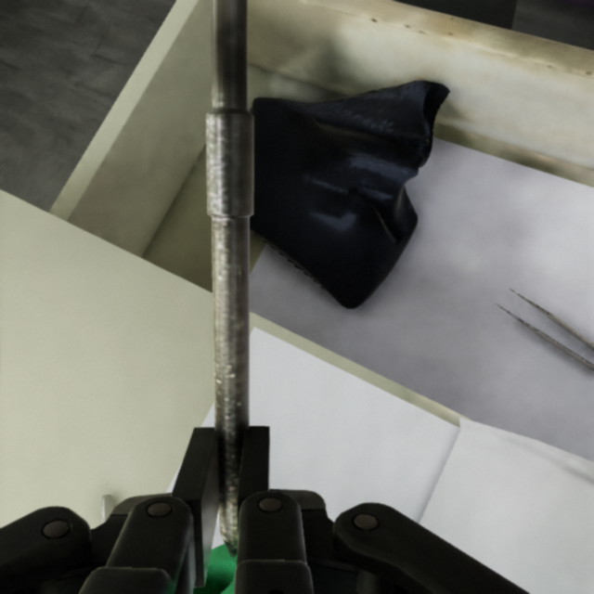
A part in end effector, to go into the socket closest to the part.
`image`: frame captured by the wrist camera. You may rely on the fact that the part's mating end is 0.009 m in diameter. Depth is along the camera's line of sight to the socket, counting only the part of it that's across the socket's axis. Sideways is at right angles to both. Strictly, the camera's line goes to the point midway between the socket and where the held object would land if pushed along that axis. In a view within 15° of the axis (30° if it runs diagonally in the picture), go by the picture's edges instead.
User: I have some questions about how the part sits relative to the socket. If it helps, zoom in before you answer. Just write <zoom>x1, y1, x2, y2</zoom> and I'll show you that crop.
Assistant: <zoom>110, 374, 330, 594</zoom>
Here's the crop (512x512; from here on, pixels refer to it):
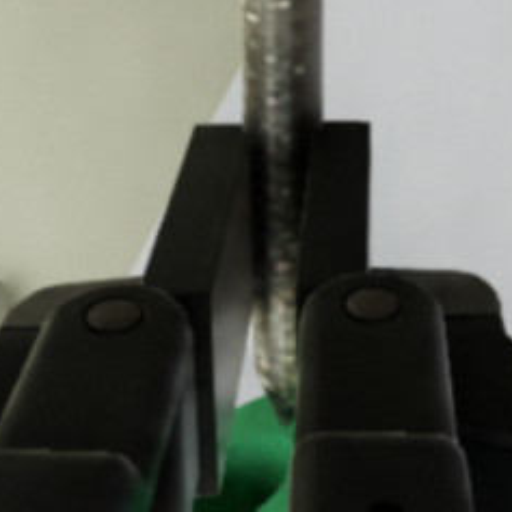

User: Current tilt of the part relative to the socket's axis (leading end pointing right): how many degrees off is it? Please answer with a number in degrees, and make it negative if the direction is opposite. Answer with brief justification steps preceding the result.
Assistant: Leading end at (285, 423)
50 mm back along its center line: (282, 39)
If it were straight, that would be at (89, 80)
The difference has a component of 182.7 px right
At about 9.01 px/mm, that's 182.7 / 9.01 = 20.3 mm
Its tail end leans asin(20.3 / 50) = 24° that way, so its leading end points left
Answer: -24

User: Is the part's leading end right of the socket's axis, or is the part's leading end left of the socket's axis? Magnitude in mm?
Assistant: 7.7 mm right

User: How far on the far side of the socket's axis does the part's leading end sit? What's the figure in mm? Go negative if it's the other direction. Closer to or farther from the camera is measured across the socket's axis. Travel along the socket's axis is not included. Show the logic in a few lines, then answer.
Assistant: Leading end at (285, 423), socket at (239, 479)
Gap along the axis ≈ 1.1 mm
Pushed straight in, it lands at (289, 431)
Its miss has a component of 9.9 px away from the camera
Scale that way ≈ 4.52 px/mm
Offset = 9.9 / 4.52 = 2.2 mm
Answer: 2.2

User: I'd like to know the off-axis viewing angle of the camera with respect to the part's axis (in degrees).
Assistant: 53

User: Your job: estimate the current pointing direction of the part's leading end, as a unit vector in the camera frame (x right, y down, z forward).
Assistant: [-0.02, 0.97, 0.22]

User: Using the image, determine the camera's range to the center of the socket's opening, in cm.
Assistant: 18.2 cm
